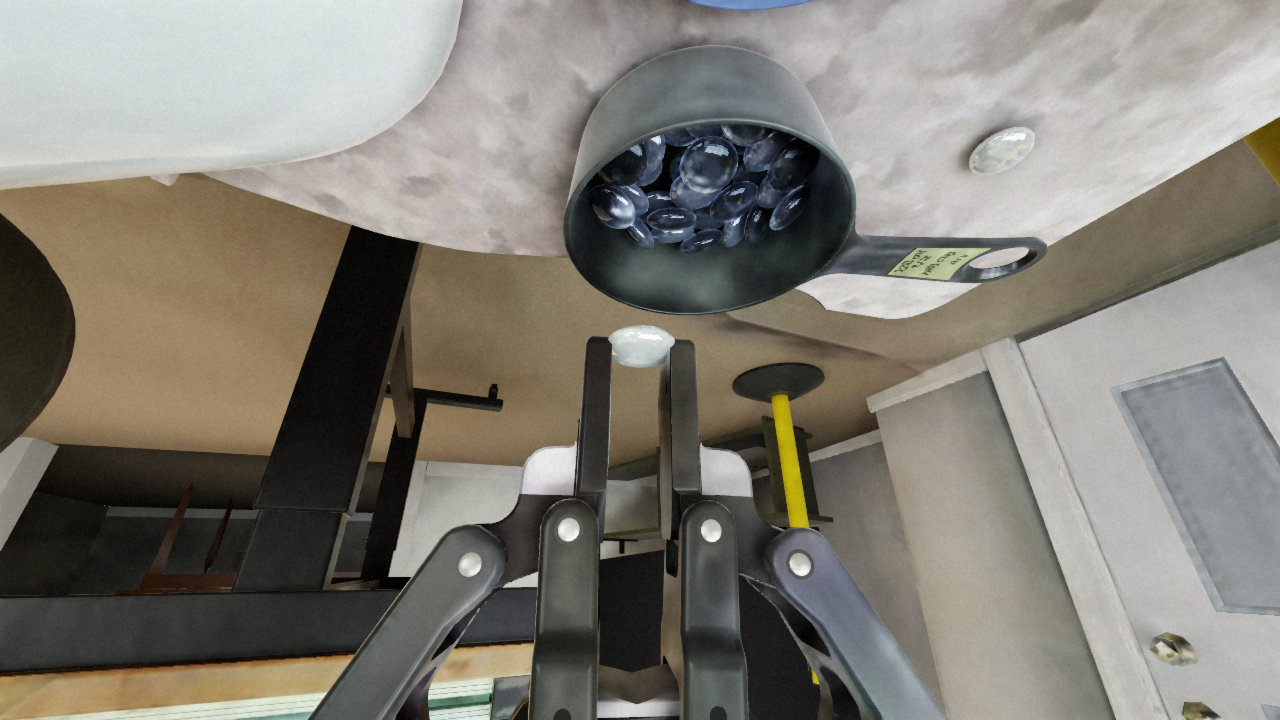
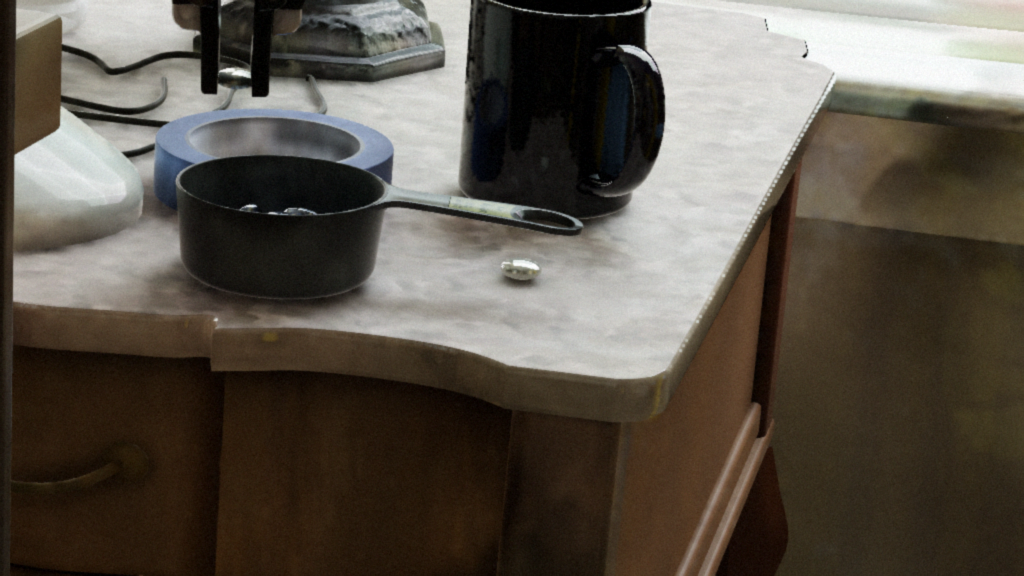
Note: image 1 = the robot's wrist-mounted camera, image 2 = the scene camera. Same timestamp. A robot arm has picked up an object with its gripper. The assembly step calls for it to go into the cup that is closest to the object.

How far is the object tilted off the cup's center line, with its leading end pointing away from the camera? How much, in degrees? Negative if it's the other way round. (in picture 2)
0

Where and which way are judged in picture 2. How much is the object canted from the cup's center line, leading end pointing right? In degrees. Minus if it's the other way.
1

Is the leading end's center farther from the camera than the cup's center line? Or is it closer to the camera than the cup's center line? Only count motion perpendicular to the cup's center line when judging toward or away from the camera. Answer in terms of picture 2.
farther
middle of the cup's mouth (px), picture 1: (704, 243)
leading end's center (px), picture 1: (640, 333)
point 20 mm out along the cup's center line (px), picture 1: (709, 297)
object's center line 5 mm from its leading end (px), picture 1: (640, 351)
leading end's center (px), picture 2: (236, 87)
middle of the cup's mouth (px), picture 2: (282, 184)
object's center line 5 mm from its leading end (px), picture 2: (236, 75)
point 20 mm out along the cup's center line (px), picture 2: (285, 137)
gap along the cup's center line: 37 mm
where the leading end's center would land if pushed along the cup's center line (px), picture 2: (231, 175)
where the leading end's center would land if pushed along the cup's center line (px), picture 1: (638, 220)
